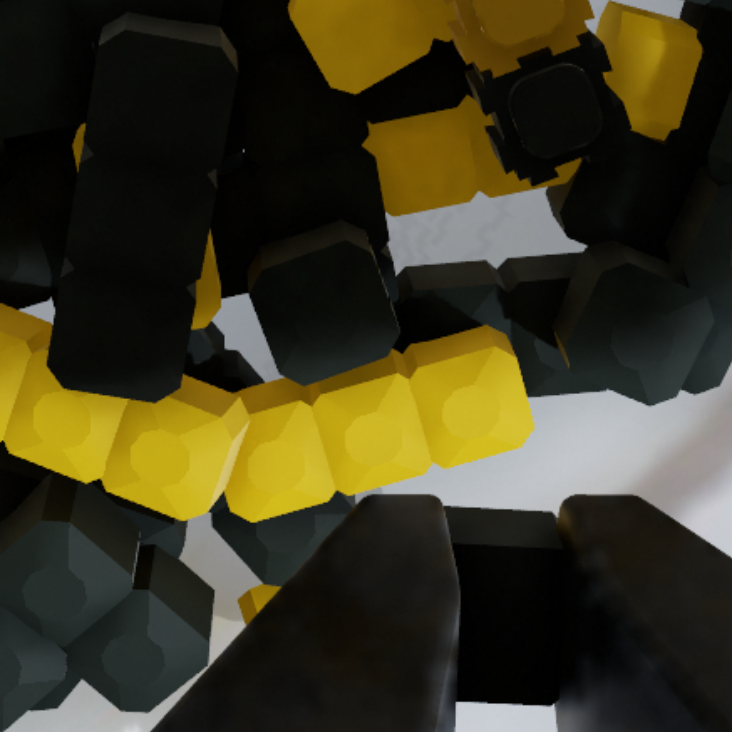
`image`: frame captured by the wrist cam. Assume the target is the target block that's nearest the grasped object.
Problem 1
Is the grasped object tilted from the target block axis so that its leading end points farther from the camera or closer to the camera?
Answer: farther
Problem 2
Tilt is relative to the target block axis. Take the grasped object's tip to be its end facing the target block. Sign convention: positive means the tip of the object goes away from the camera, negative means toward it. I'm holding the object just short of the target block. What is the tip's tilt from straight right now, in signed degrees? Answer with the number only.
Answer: 4
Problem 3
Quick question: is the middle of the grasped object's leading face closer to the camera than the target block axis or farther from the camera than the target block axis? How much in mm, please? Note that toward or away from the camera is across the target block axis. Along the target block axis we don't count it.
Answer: 0.5 mm closer
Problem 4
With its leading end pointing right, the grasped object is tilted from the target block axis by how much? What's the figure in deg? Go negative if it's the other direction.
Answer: +1
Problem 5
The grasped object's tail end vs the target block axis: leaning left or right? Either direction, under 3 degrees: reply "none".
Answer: none
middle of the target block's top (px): (375, 439)
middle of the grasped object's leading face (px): (491, 583)
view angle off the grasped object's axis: 20 degrees
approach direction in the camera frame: [-0.09, -0.27, 0.96]
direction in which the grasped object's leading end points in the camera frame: [-0.04, -0.21, 0.98]
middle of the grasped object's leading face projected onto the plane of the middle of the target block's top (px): (437, 415)
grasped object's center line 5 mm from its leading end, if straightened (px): (503, 622)
